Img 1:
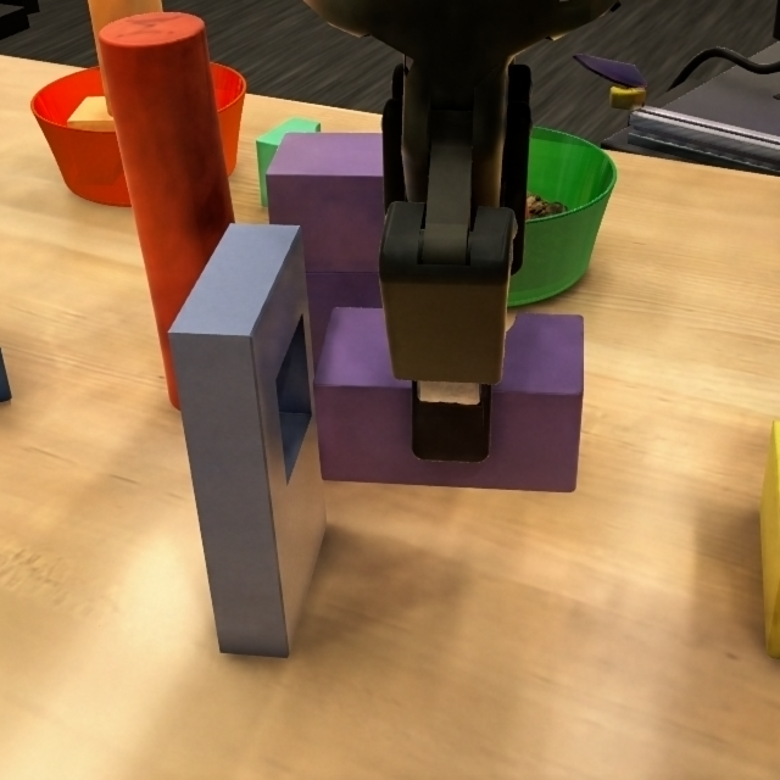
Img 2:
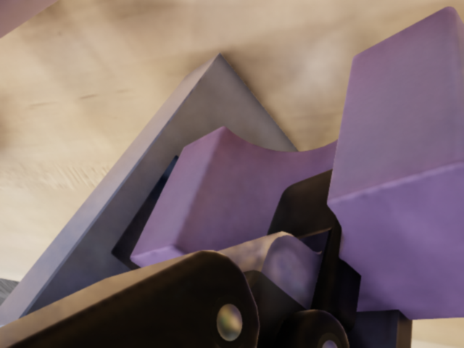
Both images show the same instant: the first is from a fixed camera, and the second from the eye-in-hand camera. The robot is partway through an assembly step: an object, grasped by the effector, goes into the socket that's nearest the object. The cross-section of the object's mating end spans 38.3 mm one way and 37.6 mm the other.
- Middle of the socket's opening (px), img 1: (295, 398)
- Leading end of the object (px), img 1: (326, 393)
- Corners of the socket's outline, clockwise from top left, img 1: (302, 311), (311, 415), (287, 487), (275, 379)
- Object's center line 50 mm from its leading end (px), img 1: (491, 400)
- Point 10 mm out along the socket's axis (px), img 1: (327, 400)
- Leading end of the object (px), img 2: (205, 235)
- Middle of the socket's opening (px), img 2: (190, 239)
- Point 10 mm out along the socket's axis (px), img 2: (212, 233)
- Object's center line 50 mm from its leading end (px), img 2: (363, 190)
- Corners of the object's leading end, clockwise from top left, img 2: (182, 146), (263, 218), (230, 329), (125, 259)
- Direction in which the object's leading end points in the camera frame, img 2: [-0.69, 0.28, 0.67]
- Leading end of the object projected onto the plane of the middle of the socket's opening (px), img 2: (185, 240)
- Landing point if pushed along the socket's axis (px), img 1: (295, 391)
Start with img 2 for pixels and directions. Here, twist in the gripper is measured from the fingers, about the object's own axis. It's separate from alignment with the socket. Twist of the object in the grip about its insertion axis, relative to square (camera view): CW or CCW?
CCW
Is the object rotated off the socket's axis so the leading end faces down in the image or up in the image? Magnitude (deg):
Down, 0.9°
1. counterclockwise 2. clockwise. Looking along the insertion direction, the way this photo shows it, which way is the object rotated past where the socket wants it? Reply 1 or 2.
1
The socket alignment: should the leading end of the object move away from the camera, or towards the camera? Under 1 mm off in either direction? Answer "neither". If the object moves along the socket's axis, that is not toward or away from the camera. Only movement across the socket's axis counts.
Away
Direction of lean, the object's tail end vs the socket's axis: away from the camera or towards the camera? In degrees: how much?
Towards, 0.4°
